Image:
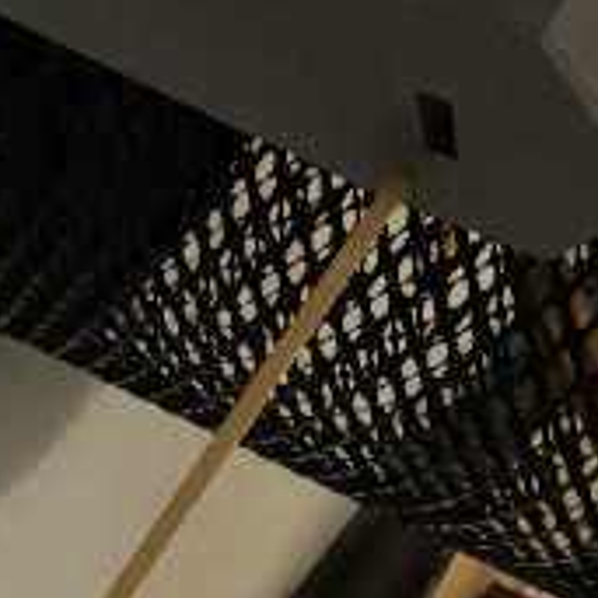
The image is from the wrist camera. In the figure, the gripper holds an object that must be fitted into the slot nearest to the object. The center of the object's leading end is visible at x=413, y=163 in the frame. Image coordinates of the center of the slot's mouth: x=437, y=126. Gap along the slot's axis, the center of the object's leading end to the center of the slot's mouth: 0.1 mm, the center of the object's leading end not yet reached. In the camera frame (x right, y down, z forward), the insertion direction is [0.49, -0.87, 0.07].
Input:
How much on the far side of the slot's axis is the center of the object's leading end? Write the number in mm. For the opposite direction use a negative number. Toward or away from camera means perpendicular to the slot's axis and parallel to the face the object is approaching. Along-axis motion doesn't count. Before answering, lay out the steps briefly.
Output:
Leading end at x=413, y=163, slot at x=437, y=126
Gap along the axis ≈ 0.1 mm
Pushed straight in, it lands at x=414, y=161
Its miss has a component of 42.1 px away from the camera
Scale that way ≈ 8.27 px/mm
Offset = 42.1 / 8.27 = 5.1 mm
Answer: 5.1
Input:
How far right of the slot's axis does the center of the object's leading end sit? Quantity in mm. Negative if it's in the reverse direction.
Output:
-0.1
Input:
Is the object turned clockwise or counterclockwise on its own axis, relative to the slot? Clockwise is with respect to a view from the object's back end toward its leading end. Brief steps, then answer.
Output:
Across its leading end, its midline runs from x=404, y=157 to x=421, y=170
Matched to the slot, that would run from x=403, y=159 to x=422, y=168
So it's rolled about 21° clockwise
Answer: clockwise
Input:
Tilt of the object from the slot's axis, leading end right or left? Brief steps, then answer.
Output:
Leading end at x=413, y=163
20 mm back along its center line: x=211, y=461
If it were straight, that would be at x=237, y=476
The difference has a component of 29.9 px left
At about 18.46 px/mm, that's 29.9 / 18.46 = 1.6 mm
Its back end leans asin(1.6 / 20) = 5° that way, so its leading end points right
Answer: right
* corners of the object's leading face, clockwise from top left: x=413, y=142, x=431, y=155, x=412, y=183, x=395, y=171
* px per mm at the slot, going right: 19.3
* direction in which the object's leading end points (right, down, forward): [0.56, -0.83, 0.06]
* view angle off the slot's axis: 65°
